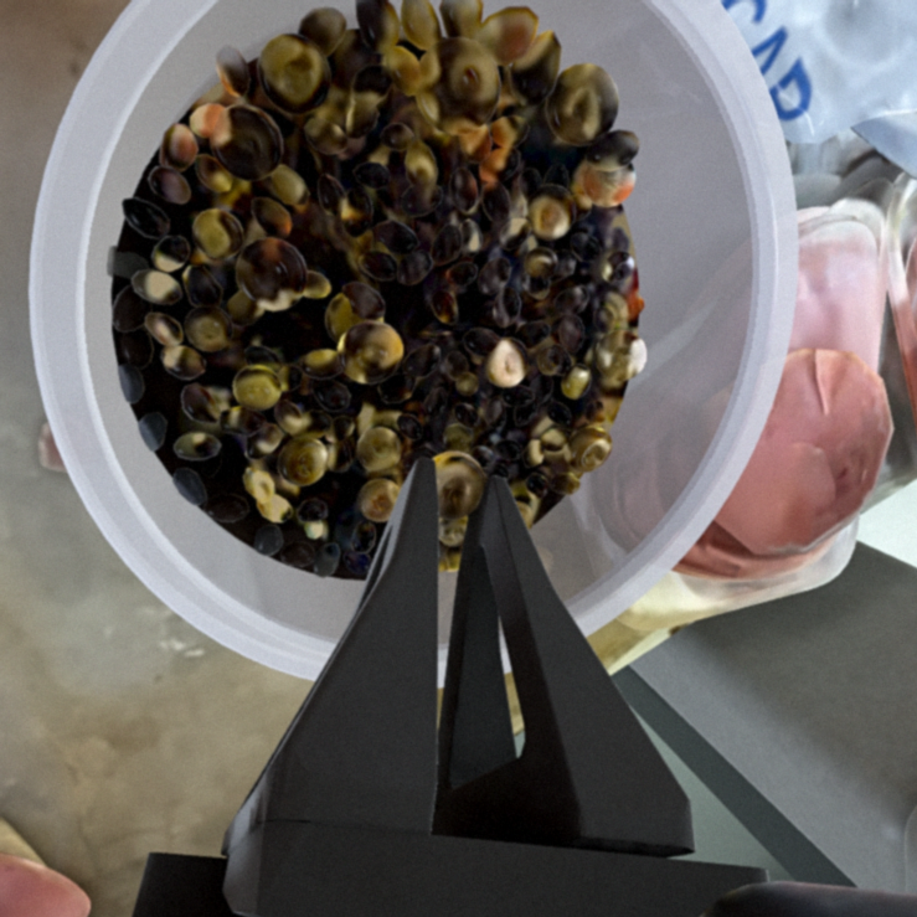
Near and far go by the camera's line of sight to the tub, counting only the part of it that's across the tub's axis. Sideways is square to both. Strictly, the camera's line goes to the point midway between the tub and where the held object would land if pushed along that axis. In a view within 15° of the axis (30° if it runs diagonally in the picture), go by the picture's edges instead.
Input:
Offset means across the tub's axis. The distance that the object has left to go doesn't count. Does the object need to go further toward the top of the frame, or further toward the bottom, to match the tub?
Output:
Further toward the top
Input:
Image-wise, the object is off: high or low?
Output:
Low
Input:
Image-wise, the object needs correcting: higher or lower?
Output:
Higher
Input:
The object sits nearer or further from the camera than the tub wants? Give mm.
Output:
Nearer, 1.4 mm.
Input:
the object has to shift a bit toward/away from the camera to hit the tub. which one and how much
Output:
away, 1.4 mm
